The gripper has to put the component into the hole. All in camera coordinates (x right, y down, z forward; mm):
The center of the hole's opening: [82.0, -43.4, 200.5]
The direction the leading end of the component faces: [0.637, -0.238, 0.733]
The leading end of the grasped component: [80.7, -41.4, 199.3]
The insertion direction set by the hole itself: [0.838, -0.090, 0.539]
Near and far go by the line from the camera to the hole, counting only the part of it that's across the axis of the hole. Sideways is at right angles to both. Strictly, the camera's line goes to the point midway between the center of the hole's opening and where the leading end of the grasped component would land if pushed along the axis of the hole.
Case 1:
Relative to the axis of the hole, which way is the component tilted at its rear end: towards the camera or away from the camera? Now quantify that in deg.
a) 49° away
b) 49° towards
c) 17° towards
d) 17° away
c

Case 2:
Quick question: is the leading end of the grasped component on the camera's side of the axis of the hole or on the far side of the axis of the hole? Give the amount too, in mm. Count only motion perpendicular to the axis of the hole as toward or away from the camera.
0.7 mm to the camera's side

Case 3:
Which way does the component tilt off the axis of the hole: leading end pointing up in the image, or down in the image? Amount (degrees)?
5° up

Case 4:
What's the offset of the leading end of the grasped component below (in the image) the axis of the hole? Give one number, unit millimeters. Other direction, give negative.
1.8
